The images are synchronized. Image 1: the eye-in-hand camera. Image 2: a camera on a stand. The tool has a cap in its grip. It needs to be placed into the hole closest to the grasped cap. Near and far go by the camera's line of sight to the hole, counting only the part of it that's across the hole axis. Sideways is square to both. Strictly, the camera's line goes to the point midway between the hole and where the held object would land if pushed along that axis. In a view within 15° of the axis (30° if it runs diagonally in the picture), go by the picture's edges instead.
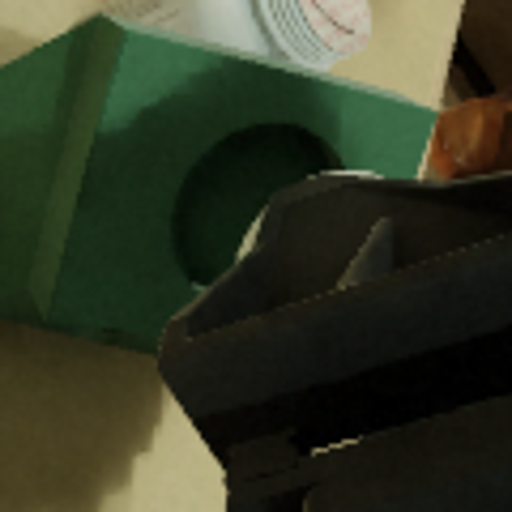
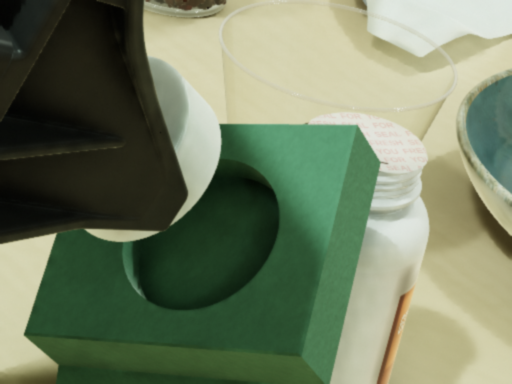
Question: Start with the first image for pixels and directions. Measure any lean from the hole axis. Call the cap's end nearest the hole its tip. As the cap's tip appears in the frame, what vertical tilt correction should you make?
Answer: Tip tilted down
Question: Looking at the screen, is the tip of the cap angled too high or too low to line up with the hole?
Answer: Too high
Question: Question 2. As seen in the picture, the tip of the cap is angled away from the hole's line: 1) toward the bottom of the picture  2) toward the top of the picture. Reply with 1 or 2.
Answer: 2
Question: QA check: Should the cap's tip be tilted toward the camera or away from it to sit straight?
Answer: The tip should be tilted 3° toward the camera.
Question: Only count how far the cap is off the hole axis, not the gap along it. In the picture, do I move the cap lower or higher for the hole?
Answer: Move it lower in the picture.
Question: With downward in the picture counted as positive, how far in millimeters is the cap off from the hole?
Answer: -1 mm
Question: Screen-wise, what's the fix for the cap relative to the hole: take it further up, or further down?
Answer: Take it further down on the screen.
